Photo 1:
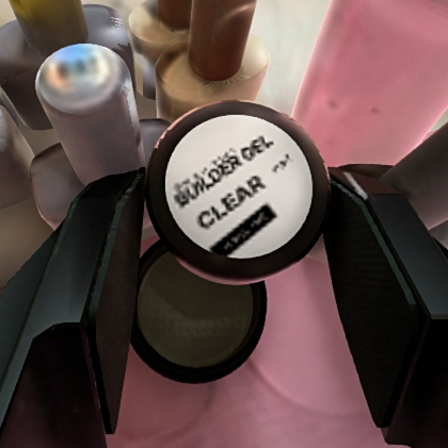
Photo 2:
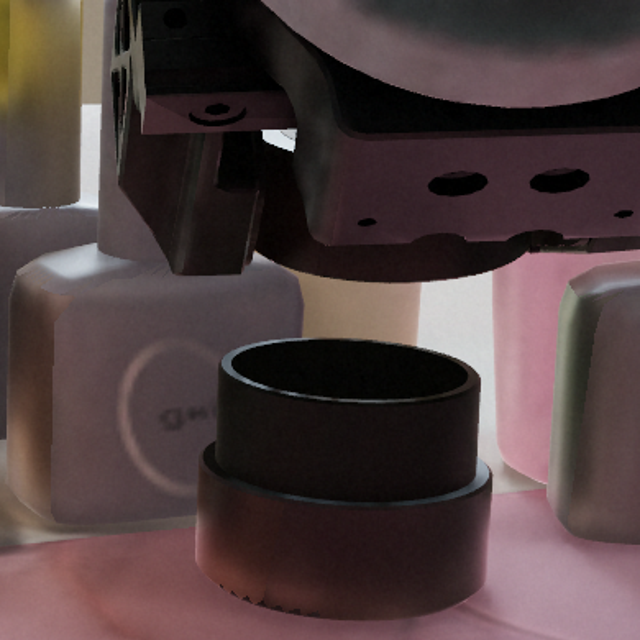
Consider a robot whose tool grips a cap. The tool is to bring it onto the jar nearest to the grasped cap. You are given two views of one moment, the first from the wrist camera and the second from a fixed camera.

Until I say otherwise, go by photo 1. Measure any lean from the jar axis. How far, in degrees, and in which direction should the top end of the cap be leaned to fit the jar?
3.4° to the right
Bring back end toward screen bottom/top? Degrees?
Toward screen top, 5.5°
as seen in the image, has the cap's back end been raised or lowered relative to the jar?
it's been lowered.
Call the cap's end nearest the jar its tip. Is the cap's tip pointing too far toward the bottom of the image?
No
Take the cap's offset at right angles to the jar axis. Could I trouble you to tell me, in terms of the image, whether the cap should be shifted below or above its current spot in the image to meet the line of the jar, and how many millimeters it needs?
Below, 19.7 mm
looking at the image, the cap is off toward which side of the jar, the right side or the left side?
the right side
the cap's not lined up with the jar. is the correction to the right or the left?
to the left
